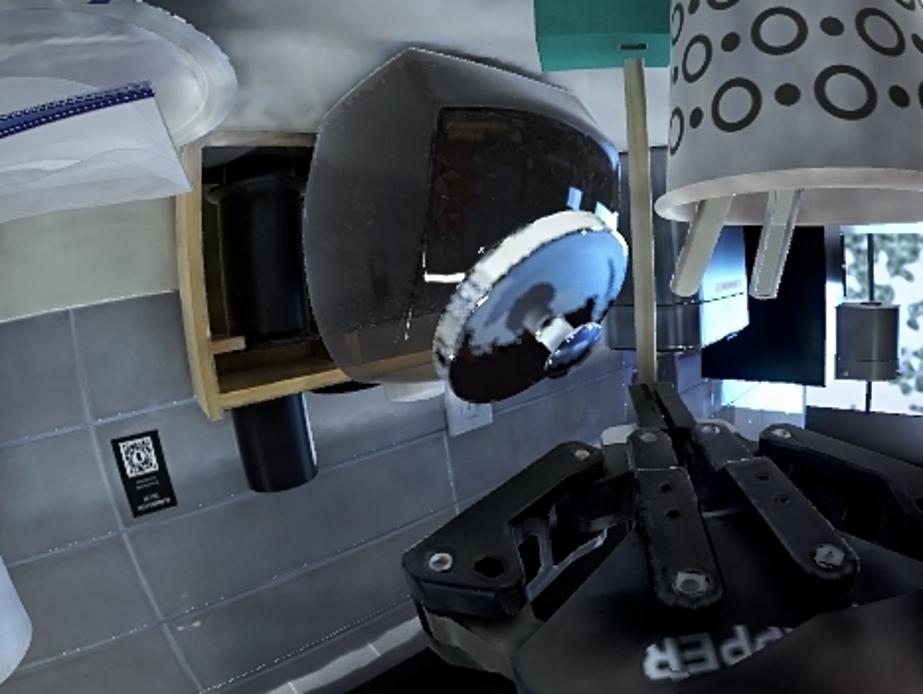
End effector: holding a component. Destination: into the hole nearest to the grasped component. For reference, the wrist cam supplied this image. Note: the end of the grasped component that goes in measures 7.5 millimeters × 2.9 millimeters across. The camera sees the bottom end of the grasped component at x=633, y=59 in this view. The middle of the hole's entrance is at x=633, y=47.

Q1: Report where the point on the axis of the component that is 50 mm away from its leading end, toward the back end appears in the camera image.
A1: x=641, y=188
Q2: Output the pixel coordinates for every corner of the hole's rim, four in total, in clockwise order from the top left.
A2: x=620, y=44, x=647, y=44, x=645, y=50, x=619, y=50
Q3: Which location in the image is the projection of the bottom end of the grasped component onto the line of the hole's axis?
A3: x=634, y=63
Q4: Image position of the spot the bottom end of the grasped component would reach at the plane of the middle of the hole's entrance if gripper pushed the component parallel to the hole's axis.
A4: x=631, y=43
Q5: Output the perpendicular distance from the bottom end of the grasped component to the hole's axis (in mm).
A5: 3.1 mm
